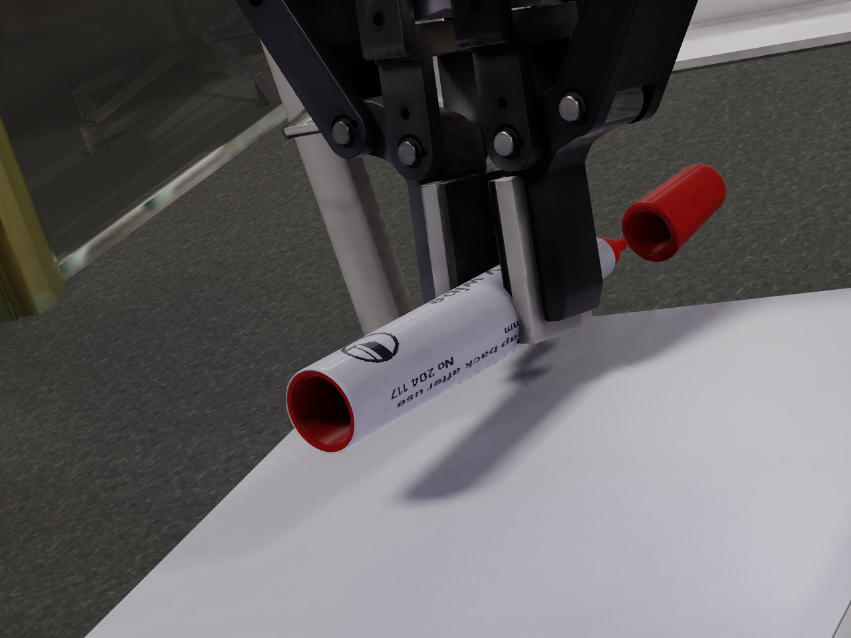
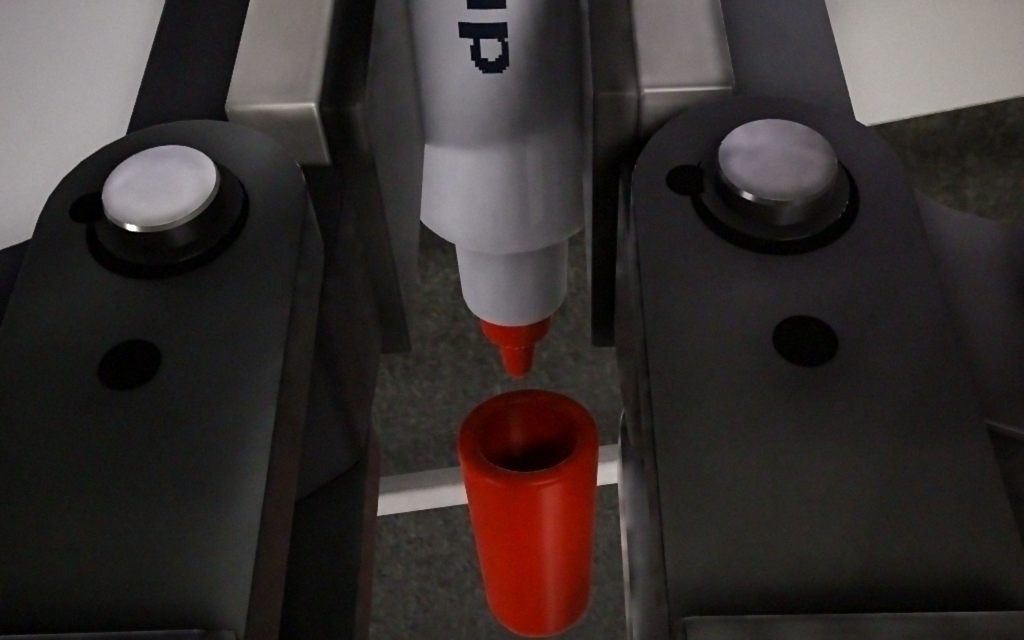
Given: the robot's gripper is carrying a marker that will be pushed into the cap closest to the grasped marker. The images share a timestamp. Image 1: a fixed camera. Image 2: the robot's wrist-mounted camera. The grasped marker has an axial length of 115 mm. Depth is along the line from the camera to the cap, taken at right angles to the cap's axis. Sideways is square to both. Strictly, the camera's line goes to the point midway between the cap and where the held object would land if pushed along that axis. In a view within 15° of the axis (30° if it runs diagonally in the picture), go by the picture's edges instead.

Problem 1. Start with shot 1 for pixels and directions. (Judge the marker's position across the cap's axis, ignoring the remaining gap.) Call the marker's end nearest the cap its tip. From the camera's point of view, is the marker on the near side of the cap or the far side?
The near side.
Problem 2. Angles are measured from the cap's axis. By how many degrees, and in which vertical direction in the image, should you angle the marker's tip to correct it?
7° up
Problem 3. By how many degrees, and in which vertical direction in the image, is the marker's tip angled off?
7° down
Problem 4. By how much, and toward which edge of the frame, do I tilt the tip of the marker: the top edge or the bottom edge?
7° toward the top edge
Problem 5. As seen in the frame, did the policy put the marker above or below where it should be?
Above
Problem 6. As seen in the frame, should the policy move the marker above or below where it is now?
Below
